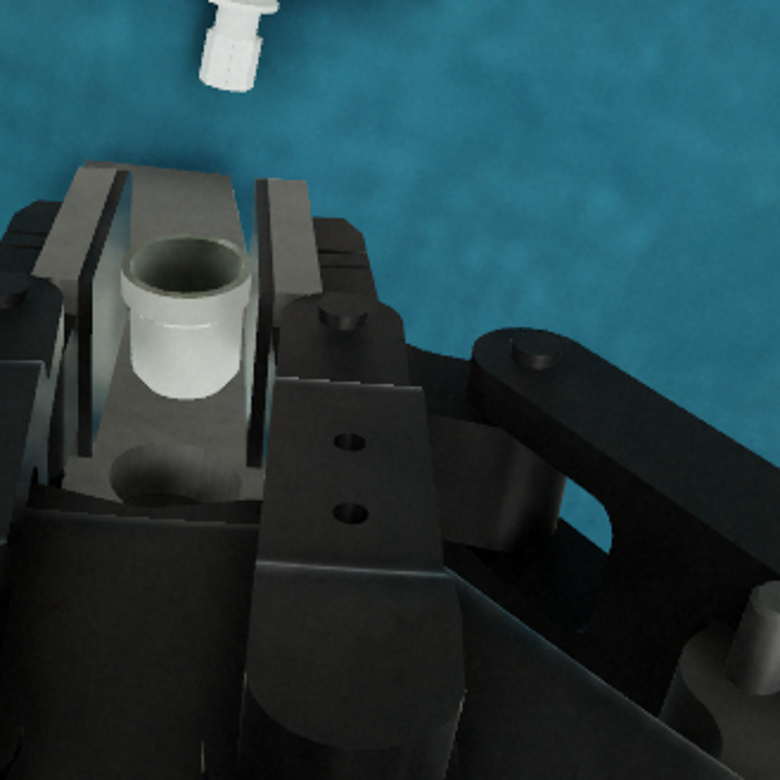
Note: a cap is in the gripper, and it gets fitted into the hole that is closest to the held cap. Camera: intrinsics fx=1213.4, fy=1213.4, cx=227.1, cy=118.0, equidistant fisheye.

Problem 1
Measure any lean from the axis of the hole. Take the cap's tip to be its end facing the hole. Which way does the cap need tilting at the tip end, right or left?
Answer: Left
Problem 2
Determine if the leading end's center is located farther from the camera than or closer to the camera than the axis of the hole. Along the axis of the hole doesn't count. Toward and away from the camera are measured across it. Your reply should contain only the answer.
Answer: Closer
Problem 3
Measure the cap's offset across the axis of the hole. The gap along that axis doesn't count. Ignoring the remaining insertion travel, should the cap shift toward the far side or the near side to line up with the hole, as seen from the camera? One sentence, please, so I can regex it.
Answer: It should shift toward the far side.
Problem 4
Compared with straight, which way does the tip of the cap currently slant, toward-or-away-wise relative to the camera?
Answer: Away from the camera
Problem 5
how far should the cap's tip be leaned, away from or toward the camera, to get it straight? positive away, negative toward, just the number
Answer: -4°
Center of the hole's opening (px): (176,480)
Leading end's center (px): (185,373)
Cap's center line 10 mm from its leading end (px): (186,309)
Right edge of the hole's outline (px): (244,491)
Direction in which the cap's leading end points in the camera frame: [-0.03, 0.92, 0.38]
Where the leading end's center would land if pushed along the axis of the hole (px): (162,524)
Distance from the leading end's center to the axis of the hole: 11.5 mm
